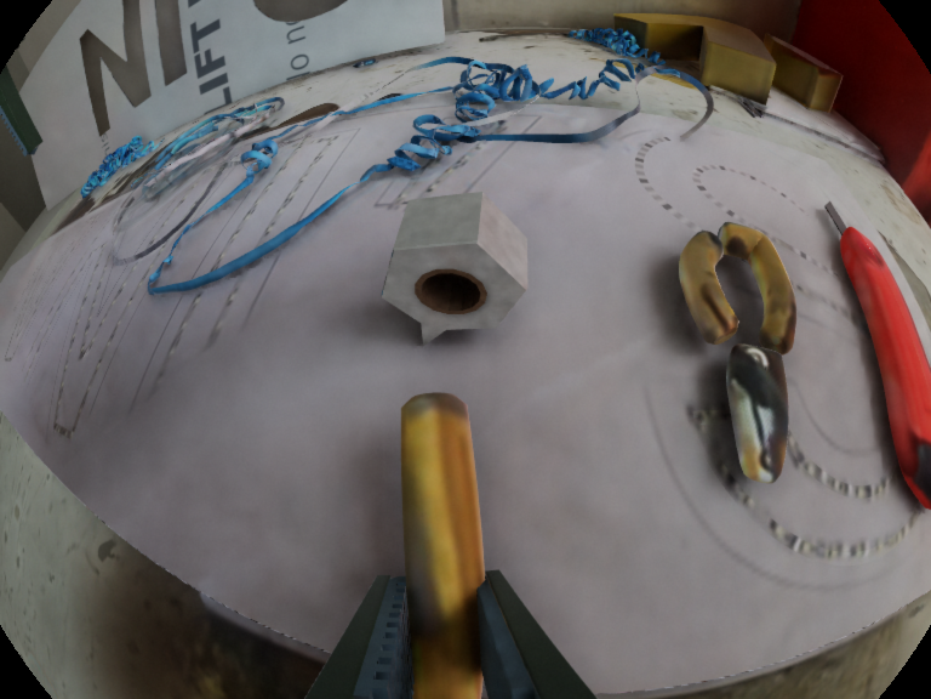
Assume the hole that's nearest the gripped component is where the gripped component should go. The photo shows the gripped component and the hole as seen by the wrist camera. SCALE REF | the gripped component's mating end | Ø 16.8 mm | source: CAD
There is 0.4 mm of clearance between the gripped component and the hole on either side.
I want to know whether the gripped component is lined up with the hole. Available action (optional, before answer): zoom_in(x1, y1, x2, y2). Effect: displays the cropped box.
zoom_in(170, 149, 720, 699)
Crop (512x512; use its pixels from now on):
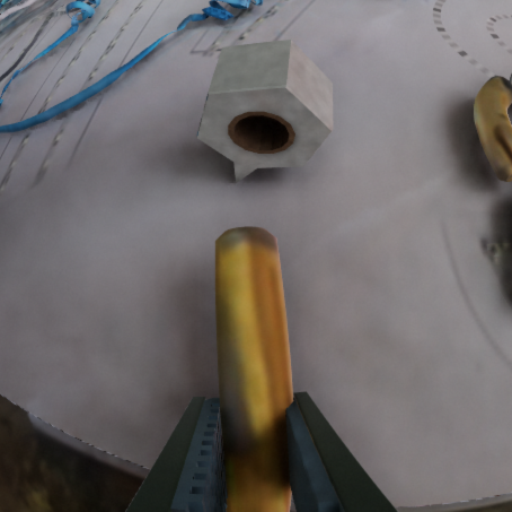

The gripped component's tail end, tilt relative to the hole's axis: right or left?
Right

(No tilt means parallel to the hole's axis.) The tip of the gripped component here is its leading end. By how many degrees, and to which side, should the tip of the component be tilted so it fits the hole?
8.2° to the right

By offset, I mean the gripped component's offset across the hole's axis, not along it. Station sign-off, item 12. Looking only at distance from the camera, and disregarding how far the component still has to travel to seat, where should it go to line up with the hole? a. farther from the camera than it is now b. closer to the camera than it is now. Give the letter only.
a

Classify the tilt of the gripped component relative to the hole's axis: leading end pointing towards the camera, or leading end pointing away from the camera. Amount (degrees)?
Towards, 8.8°

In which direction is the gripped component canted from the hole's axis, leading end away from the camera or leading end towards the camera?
Towards

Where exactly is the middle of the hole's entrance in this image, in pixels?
(261, 134)

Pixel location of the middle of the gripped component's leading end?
(246, 230)

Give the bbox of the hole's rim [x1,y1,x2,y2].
[233, 115, 288, 150]

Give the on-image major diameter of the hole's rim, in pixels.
56 px

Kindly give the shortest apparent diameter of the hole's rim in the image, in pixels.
34 px

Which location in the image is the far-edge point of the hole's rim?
(258, 150)

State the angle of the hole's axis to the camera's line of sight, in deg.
51.9°

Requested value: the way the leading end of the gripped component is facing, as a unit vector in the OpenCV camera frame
[-0.03, -0.94, 0.35]

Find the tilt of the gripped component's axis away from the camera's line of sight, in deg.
76.9°

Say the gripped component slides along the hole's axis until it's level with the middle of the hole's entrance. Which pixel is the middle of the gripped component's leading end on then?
(261, 129)
